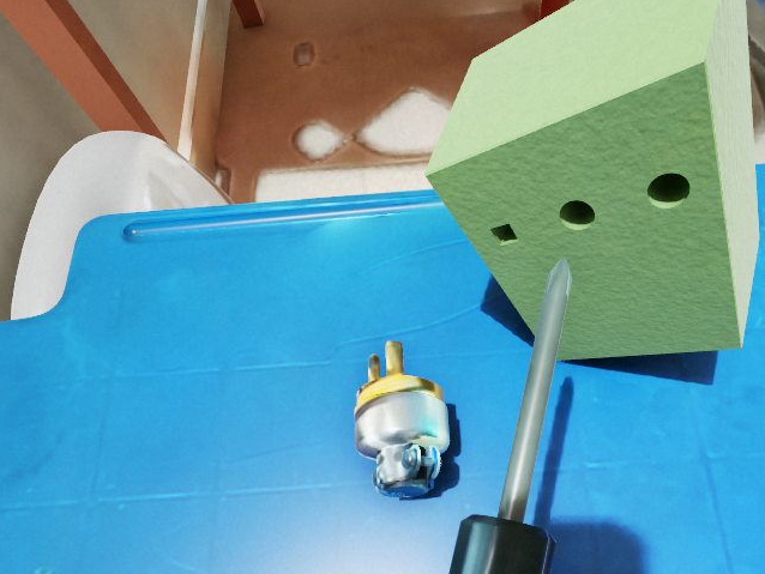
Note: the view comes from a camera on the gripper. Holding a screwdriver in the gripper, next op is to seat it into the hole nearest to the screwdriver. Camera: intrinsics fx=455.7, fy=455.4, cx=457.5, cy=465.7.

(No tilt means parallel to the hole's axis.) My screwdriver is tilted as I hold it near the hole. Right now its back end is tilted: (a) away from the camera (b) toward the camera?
a
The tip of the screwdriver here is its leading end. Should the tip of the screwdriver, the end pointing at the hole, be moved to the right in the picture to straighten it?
Yes
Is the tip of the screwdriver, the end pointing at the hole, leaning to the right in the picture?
No
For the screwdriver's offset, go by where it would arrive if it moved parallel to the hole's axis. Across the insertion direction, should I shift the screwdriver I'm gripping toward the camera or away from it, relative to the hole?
I should shift it away from the camera.
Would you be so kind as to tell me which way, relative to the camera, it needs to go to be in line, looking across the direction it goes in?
Away from the camera
